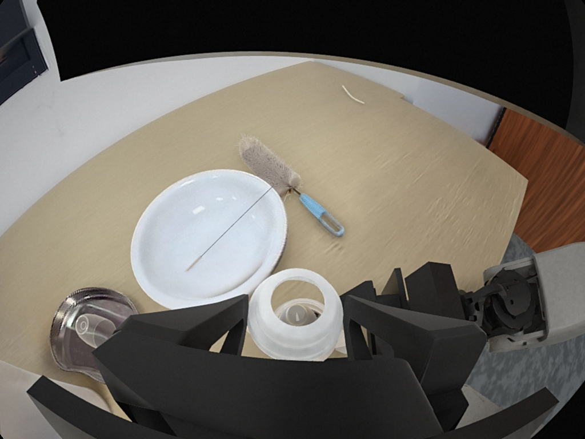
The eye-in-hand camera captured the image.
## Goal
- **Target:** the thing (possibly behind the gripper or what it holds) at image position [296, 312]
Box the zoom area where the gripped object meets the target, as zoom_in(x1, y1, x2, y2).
zoom_in(210, 210, 370, 370)
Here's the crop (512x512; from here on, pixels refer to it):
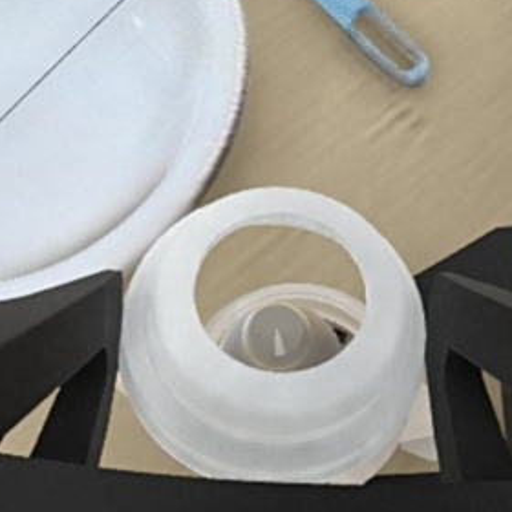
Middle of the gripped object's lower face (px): [271, 343]
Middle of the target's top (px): [276, 328]
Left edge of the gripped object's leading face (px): [118, 354]
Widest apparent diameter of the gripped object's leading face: 303 px
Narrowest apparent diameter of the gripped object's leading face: 279 px
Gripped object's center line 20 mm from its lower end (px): [280, 299]
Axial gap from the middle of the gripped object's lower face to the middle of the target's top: 3.7 mm
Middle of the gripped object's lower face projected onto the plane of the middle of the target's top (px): [272, 348]
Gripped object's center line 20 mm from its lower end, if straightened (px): [266, 308]
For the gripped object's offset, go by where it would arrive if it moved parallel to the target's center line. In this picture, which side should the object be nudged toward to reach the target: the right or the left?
It should be nudged toward the right.
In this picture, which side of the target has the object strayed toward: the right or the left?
It has strayed toward the left.
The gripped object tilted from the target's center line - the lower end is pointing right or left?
Left
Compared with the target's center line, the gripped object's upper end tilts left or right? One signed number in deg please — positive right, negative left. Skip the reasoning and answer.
6
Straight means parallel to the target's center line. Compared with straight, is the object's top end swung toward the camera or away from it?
The top end is swung away from the camera.
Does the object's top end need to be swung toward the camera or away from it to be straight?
The top end needs to be swung toward the camera.
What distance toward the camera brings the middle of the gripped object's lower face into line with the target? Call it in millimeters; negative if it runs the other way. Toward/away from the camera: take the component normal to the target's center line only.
-3.5
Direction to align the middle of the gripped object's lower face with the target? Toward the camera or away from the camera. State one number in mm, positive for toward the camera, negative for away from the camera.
-3.5
